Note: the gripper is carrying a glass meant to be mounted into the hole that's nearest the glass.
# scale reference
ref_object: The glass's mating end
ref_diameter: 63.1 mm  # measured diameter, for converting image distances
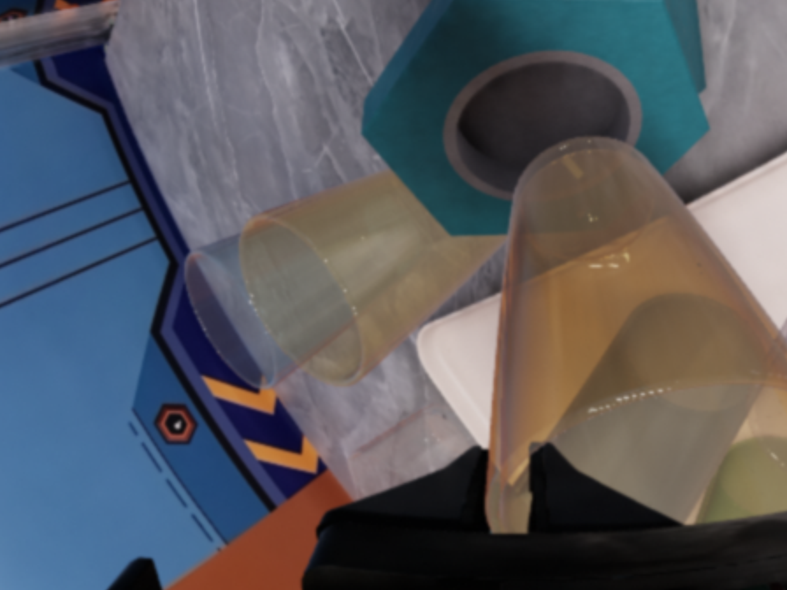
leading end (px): [587, 202]
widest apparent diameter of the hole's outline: 176 px
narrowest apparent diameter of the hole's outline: 130 px
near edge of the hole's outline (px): [526, 65]
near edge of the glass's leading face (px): [571, 137]
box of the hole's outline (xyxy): [455, 61, 630, 194]
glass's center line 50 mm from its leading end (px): [609, 276]
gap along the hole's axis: 10.8 mm
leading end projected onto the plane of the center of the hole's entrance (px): [582, 183]
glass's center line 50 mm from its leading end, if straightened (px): [615, 305]
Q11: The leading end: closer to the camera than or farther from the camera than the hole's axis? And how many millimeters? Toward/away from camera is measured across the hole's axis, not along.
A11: farther, 31.9 mm
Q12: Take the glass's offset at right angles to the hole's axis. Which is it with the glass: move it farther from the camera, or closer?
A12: Move it closer to the camera, 31.9 mm.
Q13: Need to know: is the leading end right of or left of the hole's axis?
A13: right
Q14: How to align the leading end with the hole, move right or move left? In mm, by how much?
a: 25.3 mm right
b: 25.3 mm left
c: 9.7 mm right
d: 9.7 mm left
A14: d
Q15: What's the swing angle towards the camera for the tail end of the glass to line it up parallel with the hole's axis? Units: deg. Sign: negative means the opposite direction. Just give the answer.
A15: -18.0
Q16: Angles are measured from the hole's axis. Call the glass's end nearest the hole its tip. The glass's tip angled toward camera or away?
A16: away
